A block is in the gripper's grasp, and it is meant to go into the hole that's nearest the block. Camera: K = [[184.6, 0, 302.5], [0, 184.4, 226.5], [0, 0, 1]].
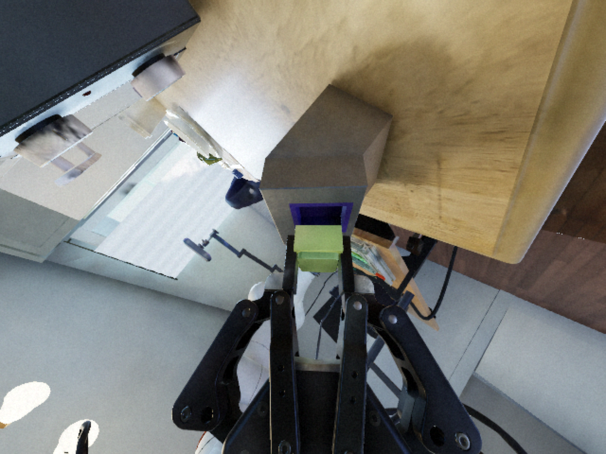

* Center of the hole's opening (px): [320, 219]
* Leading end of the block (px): [318, 236]
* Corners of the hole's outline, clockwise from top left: [295, 206], [346, 206], [341, 230], [300, 230]
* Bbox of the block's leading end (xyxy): [295, 224, 341, 245]
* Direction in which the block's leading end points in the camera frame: [0.05, -0.85, 0.53]
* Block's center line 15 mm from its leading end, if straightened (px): [318, 254]
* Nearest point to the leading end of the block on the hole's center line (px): [320, 235]
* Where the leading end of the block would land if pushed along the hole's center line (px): [318, 220]

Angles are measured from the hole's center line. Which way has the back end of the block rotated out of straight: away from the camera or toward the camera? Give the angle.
Toward the camera, 4°

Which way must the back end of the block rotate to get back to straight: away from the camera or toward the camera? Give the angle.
Away from the camera, 4°

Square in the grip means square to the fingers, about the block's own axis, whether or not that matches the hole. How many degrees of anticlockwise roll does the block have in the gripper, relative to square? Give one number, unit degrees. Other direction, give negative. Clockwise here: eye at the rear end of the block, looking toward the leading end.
1
